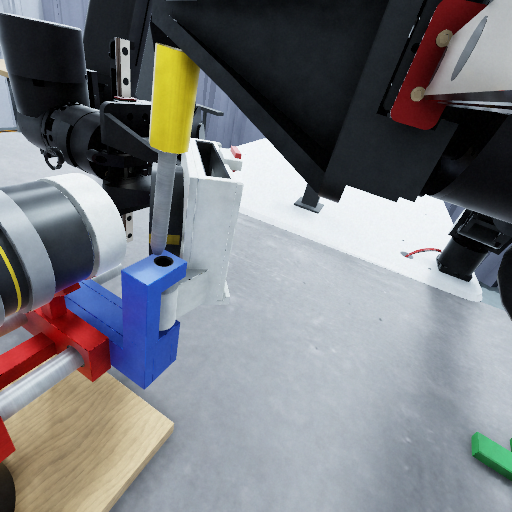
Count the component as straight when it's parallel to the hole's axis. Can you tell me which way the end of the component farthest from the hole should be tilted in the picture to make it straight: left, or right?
Left

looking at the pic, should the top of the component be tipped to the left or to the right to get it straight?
left

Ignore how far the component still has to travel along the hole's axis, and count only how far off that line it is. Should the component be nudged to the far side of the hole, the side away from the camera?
No

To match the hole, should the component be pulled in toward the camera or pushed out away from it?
Pulled in

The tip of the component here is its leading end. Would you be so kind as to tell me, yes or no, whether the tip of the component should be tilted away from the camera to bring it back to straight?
No

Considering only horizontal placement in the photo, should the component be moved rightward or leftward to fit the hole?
It should be moved rightward.

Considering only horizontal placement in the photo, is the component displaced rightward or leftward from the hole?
It's displaced leftward.
